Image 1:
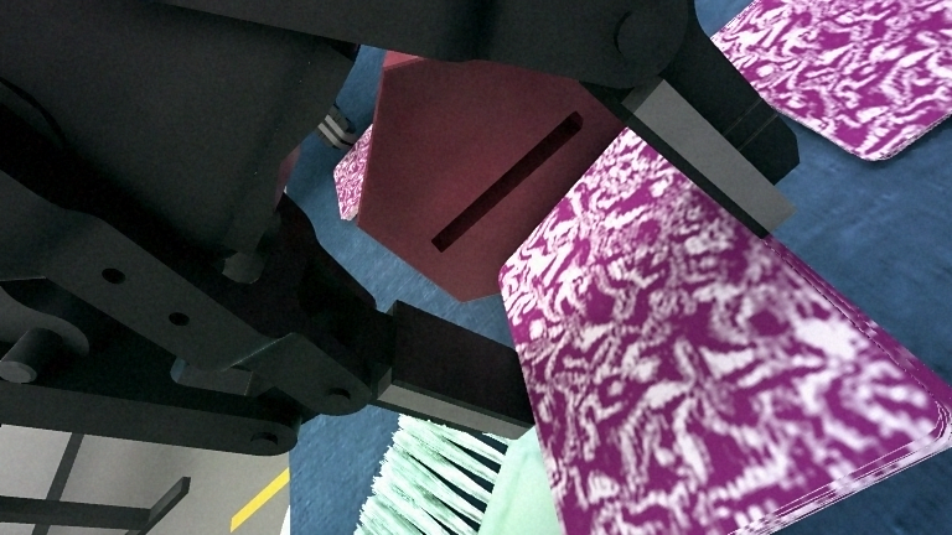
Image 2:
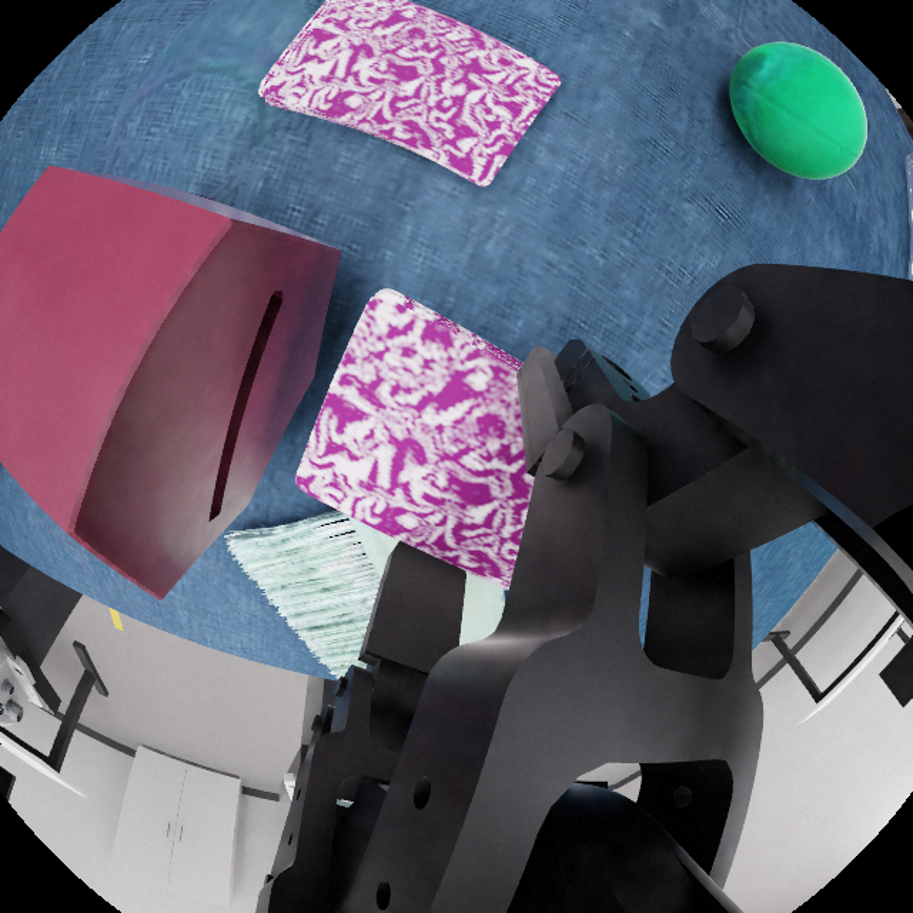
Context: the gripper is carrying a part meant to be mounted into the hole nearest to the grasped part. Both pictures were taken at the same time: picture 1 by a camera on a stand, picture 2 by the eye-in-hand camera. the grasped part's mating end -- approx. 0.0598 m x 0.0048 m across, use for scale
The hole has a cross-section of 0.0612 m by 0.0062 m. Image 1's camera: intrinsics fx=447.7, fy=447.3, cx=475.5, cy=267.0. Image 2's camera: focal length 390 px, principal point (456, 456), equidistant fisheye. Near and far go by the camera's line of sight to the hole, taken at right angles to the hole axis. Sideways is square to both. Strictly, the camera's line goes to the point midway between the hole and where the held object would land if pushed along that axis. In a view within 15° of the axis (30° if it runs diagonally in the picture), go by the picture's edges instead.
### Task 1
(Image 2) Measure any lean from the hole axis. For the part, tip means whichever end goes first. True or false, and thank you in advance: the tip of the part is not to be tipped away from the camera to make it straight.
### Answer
False
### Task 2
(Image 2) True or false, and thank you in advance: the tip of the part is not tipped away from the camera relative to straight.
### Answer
True
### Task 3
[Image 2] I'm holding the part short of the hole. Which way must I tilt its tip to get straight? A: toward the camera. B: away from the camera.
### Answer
B
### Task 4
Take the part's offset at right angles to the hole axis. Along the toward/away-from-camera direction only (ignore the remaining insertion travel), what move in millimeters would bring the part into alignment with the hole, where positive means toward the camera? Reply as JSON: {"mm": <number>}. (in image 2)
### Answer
{"mm": 4.3}
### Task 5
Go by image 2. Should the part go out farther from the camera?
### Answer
No
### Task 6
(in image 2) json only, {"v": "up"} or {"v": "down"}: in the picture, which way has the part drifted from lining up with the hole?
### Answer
{"v": "up"}
